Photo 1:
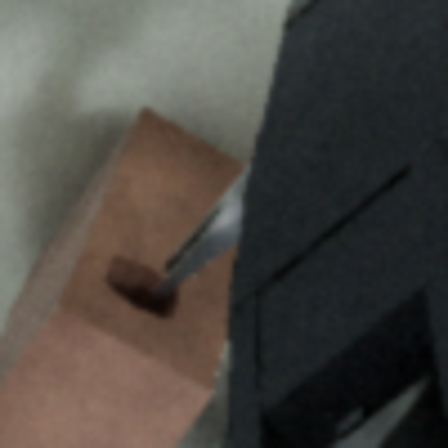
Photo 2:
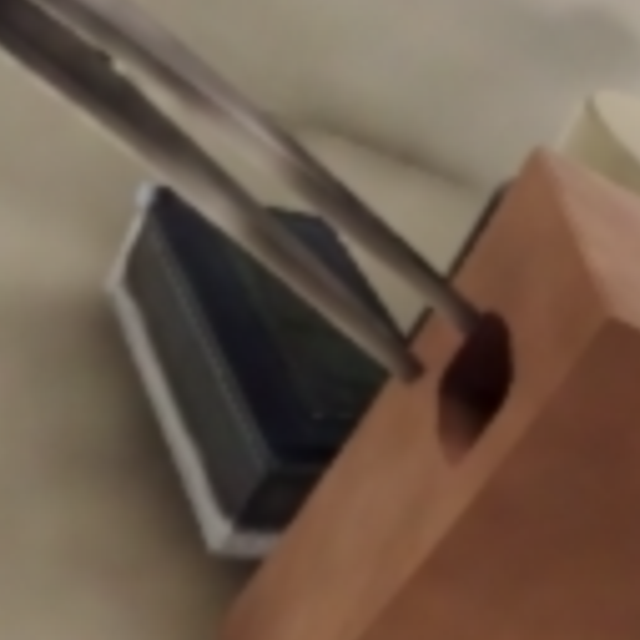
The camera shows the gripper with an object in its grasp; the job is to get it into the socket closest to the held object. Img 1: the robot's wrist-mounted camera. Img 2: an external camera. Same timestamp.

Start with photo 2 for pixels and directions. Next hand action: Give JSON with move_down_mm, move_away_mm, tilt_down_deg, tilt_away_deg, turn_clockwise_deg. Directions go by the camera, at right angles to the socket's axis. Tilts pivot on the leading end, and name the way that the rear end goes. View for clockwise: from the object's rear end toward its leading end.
{"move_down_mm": 1.4, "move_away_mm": -1.0, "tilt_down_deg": 17, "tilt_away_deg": 2, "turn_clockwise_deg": 0}
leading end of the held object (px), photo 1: (160, 281)
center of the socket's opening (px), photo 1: (142, 286)
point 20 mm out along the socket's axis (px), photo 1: (217, 182)
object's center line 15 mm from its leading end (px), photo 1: (220, 228)
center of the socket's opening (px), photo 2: (472, 385)
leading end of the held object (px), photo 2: (445, 352)
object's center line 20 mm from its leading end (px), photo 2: (237, 165)
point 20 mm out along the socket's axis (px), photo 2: (218, 276)
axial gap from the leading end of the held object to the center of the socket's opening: 0.25 cm
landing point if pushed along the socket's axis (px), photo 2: (475, 365)
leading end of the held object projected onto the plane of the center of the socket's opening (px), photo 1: (151, 294)
